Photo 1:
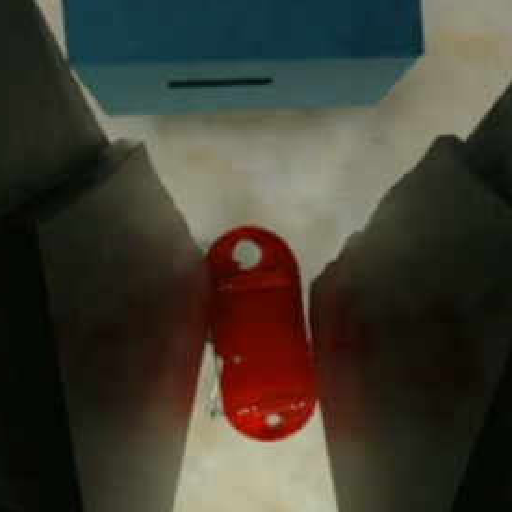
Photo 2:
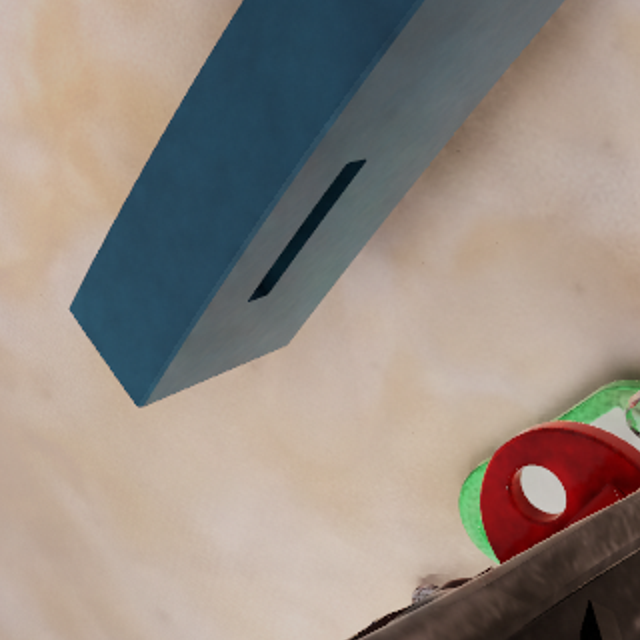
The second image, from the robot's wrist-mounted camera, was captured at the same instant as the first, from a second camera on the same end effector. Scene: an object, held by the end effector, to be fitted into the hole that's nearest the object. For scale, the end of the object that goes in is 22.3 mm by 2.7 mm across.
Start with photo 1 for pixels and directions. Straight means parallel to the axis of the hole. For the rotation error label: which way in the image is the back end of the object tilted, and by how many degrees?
Right, 5°
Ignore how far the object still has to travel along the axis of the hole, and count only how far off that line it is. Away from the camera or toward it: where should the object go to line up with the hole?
Away from it
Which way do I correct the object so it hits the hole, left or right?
left
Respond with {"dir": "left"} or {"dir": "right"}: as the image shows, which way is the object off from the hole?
{"dir": "right"}
